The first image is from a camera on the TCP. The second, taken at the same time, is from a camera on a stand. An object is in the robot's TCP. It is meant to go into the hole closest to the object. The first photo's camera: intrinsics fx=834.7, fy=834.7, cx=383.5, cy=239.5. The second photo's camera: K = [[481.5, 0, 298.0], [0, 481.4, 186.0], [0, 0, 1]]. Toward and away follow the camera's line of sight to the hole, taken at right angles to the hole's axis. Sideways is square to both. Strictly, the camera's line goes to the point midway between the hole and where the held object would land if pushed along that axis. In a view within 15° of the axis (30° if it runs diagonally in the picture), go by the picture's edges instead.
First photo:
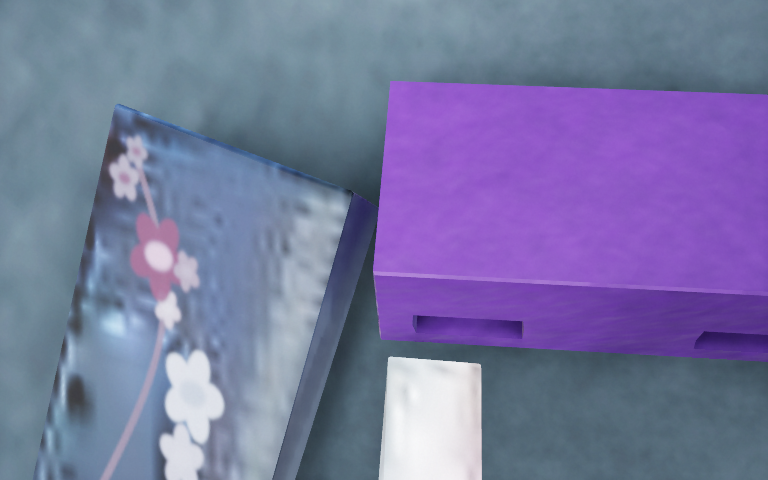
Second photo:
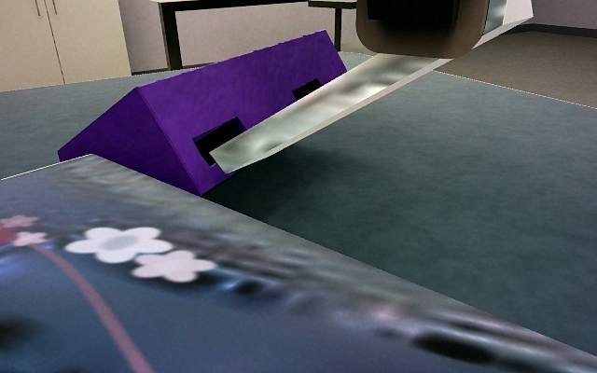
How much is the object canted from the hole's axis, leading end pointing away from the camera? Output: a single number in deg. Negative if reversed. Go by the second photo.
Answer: -0.6
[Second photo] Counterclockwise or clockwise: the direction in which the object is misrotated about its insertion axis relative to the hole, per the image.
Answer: clockwise
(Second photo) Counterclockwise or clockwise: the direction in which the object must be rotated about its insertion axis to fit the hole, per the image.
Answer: counterclockwise
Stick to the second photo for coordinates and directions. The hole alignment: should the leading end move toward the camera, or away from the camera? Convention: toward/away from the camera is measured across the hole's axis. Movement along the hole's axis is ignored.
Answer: Away
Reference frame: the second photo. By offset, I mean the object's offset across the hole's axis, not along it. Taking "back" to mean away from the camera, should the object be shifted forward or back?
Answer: back
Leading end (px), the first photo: [434, 365]
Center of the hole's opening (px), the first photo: [468, 327]
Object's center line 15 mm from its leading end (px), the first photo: [431, 434]
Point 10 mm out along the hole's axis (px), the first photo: [466, 372]
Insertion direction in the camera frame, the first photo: [0.08, -0.88, 0.48]
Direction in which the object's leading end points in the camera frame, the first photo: [0.07, -0.87, 0.48]
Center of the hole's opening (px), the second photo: [224, 140]
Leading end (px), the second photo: [237, 156]
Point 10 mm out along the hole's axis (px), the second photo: [247, 127]
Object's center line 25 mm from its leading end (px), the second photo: [303, 119]
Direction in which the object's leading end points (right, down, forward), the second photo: [-0.74, 0.34, 0.58]
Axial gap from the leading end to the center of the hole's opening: 6.8 mm
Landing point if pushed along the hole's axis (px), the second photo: [221, 165]
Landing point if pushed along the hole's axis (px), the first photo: [435, 335]
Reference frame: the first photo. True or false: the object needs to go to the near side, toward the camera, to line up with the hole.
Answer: True
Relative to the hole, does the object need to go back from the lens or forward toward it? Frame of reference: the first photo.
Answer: Forward toward the lens, 5.6 mm.
